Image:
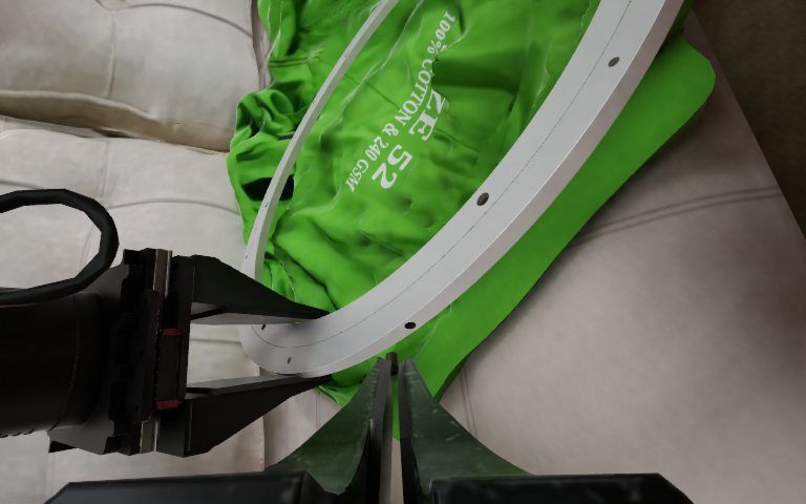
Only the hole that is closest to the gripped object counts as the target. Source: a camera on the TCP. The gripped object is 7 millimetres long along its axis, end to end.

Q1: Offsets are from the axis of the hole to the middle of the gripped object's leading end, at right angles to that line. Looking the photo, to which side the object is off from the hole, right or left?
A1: Left
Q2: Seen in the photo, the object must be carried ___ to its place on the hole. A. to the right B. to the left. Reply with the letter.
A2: A
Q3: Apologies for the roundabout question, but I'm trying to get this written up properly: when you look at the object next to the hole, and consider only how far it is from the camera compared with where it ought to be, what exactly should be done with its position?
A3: Move it farther from the camera
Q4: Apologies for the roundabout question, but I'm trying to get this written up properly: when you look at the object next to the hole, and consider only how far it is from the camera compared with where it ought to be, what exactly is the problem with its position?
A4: It's too close to the camera
